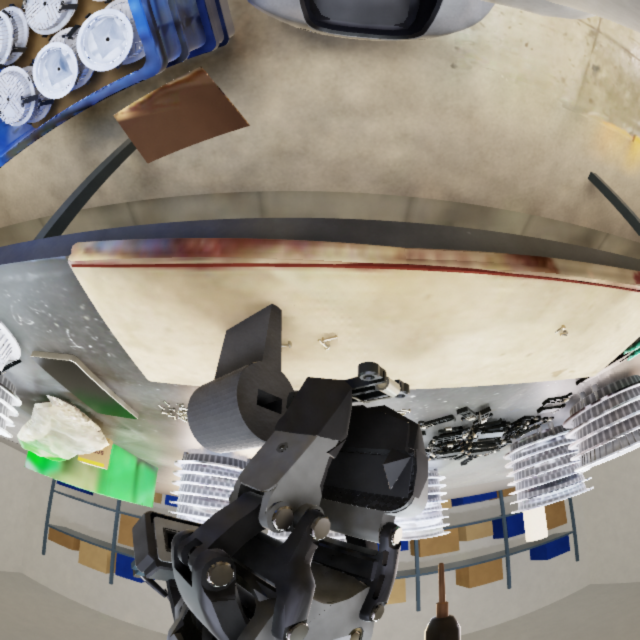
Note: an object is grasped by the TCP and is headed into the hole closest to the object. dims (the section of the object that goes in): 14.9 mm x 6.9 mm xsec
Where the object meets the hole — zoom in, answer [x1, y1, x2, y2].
[220, 310, 410, 500]
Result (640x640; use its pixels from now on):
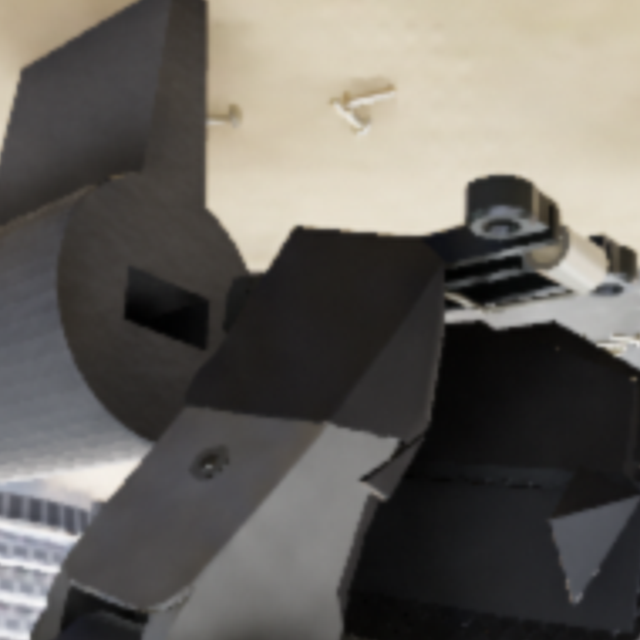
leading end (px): (262, 320)
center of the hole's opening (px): (168, 309)
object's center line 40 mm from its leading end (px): (523, 268)
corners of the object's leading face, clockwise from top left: (226, 279), (301, 310), (297, 358), (220, 330)
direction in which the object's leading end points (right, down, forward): [-0.77, 0.30, 0.57]
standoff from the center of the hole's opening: 18.7 mm
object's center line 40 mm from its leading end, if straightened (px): (524, 236)
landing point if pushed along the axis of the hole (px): (166, 348)
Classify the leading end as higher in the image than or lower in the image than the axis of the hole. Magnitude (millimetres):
lower, 5.4 mm
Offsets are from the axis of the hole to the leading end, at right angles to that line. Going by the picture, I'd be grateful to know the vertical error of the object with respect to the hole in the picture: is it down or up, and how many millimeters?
Down, 5.4 mm
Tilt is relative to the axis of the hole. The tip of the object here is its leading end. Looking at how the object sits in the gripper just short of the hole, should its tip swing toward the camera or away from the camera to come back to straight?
Its tip should swing 4° toward the camera.
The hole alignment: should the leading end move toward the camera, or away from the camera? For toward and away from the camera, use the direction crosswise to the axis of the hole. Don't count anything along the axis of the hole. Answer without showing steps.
away
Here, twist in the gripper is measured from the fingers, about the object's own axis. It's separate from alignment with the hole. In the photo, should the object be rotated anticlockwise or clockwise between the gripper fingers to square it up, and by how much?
It should be rotated 7° clockwise between the fingers.
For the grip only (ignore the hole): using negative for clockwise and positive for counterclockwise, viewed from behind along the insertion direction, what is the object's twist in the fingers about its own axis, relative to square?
7°
